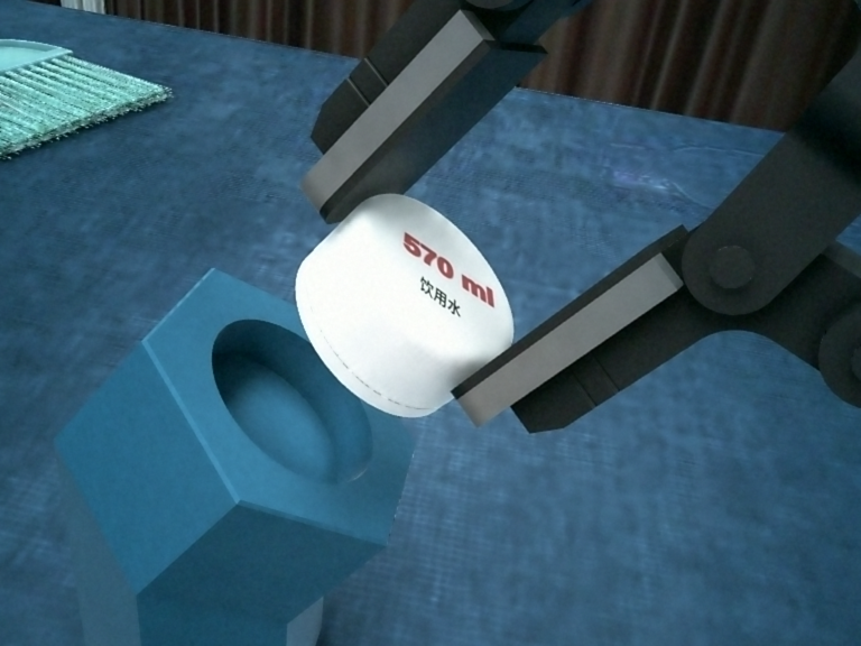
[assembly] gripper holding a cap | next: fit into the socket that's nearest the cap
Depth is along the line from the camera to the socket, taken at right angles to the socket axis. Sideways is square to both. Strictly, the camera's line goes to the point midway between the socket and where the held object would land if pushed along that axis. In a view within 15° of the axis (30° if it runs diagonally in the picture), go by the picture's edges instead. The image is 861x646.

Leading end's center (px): [374, 331]
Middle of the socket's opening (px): [296, 398]
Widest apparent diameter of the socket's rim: 201 px
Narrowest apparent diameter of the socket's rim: 112 px
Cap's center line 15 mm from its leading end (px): [435, 280]
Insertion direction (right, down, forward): [-0.67, 0.61, 0.41]
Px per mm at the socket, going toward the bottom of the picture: 5.7
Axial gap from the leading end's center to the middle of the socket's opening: 20.9 mm
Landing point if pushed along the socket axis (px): [296, 405]

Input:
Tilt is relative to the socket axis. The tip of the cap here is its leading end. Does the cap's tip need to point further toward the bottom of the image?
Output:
Yes

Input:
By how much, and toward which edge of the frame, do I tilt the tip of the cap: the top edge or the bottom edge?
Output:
2.7° toward the bottom edge

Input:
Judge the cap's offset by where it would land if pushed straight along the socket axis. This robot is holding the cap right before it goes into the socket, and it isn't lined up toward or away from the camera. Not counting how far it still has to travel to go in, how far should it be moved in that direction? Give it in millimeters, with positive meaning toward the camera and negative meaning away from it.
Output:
-1.7 mm

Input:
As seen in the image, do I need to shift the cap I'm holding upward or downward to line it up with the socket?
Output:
upward

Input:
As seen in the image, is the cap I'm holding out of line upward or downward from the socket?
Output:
downward

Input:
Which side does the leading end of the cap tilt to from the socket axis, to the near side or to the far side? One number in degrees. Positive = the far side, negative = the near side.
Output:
+7.3

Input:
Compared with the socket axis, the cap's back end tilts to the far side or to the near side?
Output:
Near side
